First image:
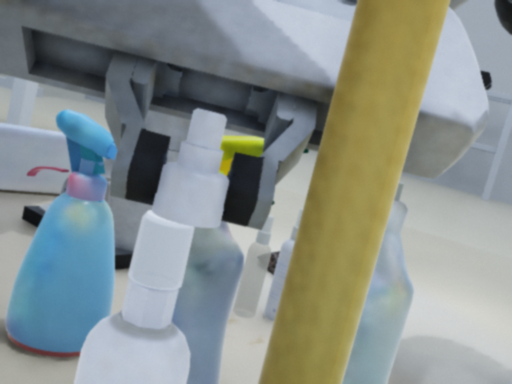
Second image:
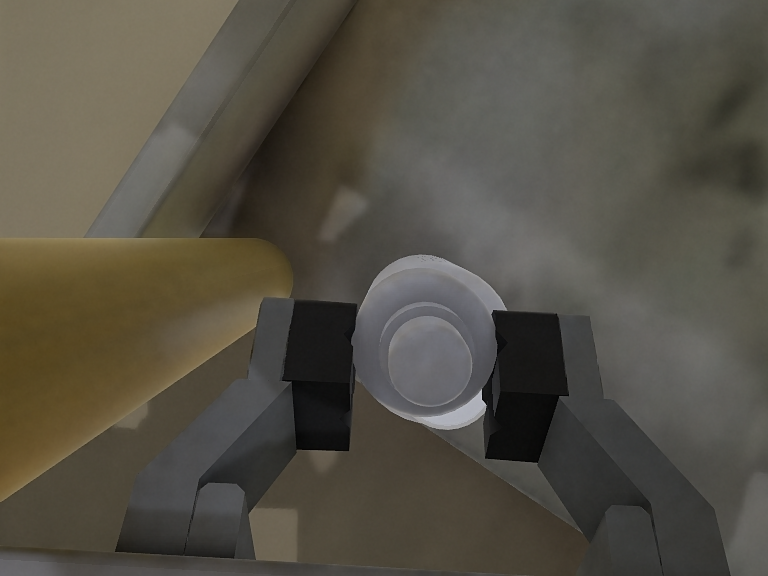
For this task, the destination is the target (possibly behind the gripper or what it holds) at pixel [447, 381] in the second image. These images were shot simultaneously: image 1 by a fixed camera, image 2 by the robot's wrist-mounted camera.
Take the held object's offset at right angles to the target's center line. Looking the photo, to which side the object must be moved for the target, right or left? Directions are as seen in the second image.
Right

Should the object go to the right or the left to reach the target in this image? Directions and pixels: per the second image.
The right

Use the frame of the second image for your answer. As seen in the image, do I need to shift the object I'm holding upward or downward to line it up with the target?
downward

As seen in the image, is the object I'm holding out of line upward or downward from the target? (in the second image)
upward

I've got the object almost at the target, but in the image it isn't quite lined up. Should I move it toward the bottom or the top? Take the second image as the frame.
bottom
